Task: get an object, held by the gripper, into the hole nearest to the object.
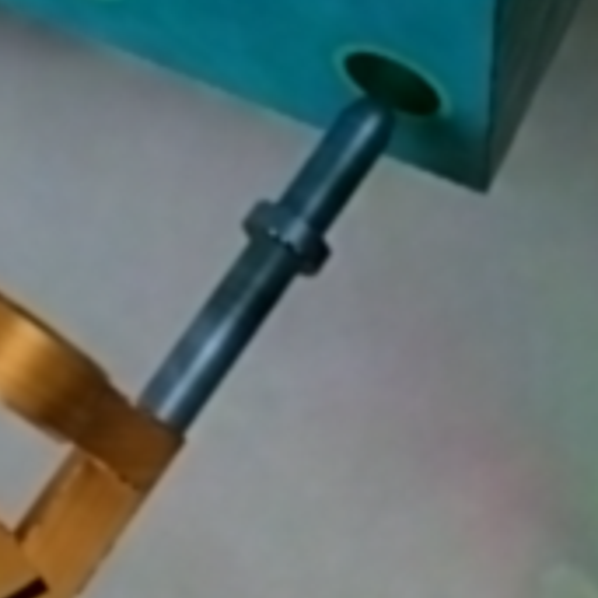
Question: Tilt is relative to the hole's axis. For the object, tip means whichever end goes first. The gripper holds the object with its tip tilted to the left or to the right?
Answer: The tip is tilted to the right.
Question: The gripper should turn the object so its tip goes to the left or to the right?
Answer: So the tip goes to the left.
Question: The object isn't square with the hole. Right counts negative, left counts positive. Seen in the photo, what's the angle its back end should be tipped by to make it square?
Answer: -8°
